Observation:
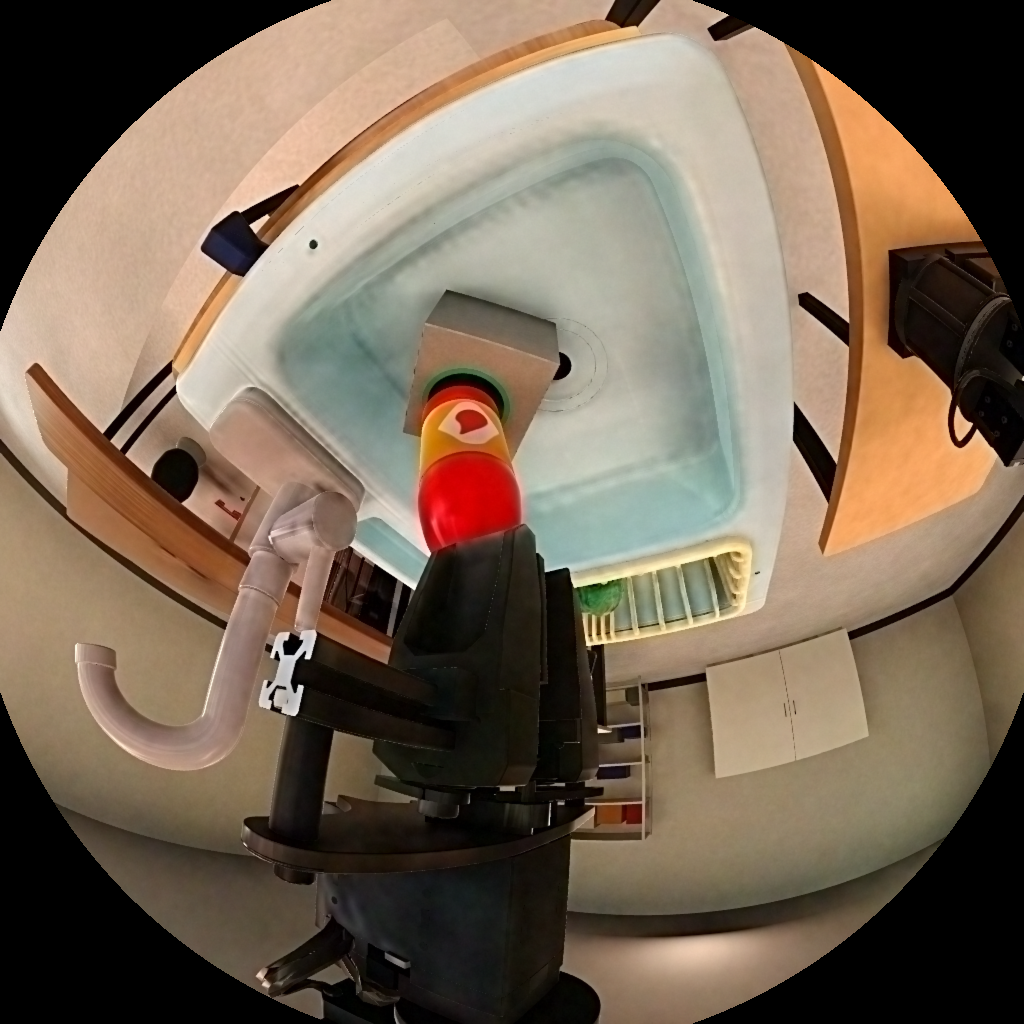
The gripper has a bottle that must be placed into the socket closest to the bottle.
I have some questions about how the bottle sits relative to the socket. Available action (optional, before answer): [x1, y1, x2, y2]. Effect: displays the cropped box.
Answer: [300, 340, 580, 620]
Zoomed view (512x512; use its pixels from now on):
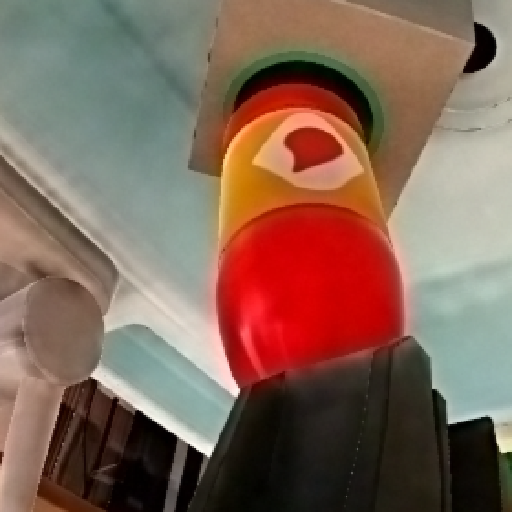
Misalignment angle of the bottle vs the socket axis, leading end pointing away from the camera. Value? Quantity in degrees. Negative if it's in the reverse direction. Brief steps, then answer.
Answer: Leading end at (293, 143)
50 mm back along its center line: (308, 282)
If it were straight, that would be at (254, 308)
The difference has a component of 30.3 px toward the camera
At about 3.42 px/mm, that's 30.3 / 3.42 = 8.9 mm
Its tail end leans asin(8.9 / 50) = 10° that way, so its leading end points away from the camera
Answer: +10
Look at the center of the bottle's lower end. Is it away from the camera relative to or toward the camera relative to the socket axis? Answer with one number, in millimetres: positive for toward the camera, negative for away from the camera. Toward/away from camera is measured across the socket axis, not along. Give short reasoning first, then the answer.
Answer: Leading end at (293, 143), socket at (302, 121)
Gap along the axis ≈ 4.8 mm
Pushed straight in, it lands at (296, 132)
Its miss has a component of 11.7 px away from the camera
Scale that way ≈ 3.29 px/mm
Offset = 11.7 / 3.29 = 3.6 mm
Answer: -3.6
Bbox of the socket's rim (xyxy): [233, 60, 373, 175]
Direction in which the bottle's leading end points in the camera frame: [-0.16, -0.69, 0.70]
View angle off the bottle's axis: 30°
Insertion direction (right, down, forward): [0.05, -0.78, 0.62]
